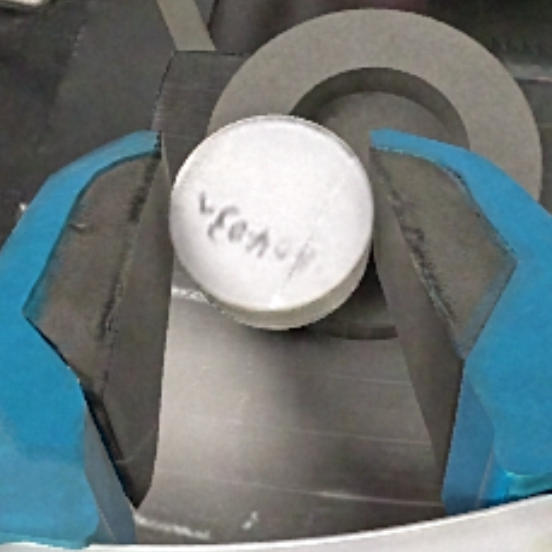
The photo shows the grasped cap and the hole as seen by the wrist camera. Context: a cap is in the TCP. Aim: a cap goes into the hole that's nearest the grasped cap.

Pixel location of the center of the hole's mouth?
(374, 152)
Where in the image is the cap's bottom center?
(277, 237)
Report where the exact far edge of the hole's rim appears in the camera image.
(366, 67)
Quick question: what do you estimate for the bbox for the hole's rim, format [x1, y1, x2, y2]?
[277, 67, 470, 247]
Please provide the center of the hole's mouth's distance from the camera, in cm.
15.9 cm
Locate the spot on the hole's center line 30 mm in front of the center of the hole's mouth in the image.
(381, 96)
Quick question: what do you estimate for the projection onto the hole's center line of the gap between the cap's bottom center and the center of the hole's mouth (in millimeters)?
4.7
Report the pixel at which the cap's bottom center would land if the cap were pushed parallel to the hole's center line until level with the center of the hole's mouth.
(279, 242)
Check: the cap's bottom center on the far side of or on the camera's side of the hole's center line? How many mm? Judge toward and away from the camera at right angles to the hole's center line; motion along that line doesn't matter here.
20.3 mm to the camera's side
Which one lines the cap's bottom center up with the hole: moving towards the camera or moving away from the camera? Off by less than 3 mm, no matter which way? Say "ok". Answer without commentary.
away
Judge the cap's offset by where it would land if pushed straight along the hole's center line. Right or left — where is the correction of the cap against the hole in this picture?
Right
